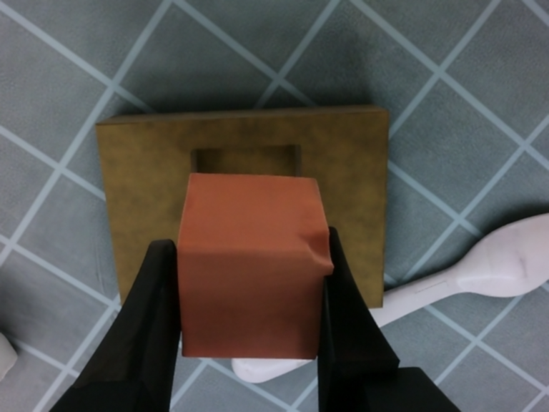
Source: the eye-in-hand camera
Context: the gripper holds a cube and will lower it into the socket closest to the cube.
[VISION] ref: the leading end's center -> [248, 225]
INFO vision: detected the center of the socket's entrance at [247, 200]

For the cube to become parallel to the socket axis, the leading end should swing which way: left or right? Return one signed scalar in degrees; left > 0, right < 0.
+1

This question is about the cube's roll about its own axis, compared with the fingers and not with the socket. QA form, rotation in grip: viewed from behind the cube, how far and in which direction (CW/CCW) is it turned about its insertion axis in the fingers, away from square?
6° CW

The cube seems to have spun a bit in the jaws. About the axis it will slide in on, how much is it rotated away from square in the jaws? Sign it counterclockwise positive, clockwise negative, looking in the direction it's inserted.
-6°

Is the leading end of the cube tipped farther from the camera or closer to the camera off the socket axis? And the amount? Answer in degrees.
closer, 15 degrees

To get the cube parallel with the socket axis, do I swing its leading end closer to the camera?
no

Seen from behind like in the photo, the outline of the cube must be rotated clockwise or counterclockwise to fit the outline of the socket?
counterclockwise

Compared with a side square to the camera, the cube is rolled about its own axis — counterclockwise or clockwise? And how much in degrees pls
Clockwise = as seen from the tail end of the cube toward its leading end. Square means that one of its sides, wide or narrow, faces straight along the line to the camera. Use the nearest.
clockwise, 4 degrees

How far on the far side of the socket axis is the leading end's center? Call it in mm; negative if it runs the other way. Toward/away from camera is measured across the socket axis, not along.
+0.2

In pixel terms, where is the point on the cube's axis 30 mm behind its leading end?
[249, 295]

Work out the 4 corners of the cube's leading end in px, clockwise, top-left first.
[186, 170], [316, 177], [301, 273], [187, 269]

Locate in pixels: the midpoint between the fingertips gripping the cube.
[248, 250]

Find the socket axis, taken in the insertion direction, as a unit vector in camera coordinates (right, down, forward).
[-0.06, -0.29, 0.95]

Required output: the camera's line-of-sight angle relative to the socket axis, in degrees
16 degrees

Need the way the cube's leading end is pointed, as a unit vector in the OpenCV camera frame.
[-0.05, -0.54, 0.84]

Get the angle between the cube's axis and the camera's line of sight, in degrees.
35 degrees

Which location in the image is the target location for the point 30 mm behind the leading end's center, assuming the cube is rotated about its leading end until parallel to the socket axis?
[249, 267]

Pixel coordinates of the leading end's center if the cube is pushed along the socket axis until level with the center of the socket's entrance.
[247, 200]
